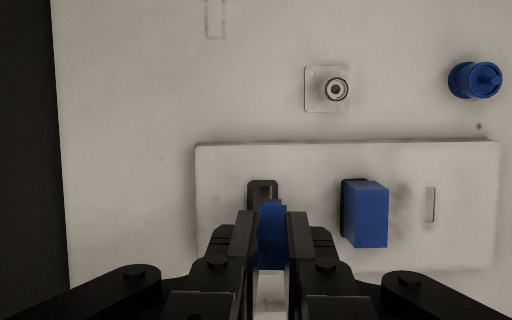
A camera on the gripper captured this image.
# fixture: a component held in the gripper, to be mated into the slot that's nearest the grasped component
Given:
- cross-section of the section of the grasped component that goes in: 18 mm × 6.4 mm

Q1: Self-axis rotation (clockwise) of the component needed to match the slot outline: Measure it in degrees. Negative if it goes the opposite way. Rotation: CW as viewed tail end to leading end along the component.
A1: -1
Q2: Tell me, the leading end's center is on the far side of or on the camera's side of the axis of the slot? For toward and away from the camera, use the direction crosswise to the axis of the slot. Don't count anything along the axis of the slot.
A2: Far side
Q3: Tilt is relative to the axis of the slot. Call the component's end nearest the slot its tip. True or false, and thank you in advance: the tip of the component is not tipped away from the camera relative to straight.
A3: True
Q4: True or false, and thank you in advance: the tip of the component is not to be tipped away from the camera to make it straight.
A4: False
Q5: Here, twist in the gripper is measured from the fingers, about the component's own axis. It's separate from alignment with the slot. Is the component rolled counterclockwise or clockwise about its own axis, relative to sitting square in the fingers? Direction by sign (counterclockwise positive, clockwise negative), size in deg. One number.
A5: 0
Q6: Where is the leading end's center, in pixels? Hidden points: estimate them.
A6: [272, 222]
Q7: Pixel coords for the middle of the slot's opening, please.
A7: [262, 210]
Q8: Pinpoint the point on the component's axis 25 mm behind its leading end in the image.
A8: [271, 253]
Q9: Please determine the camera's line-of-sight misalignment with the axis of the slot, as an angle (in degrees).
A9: 15 degrees
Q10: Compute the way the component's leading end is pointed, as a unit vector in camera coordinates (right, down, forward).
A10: [0.04, -0.25, 0.97]
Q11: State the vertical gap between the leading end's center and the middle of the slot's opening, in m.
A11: 0.0096 m
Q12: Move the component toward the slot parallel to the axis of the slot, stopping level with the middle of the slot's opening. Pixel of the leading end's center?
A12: [269, 215]
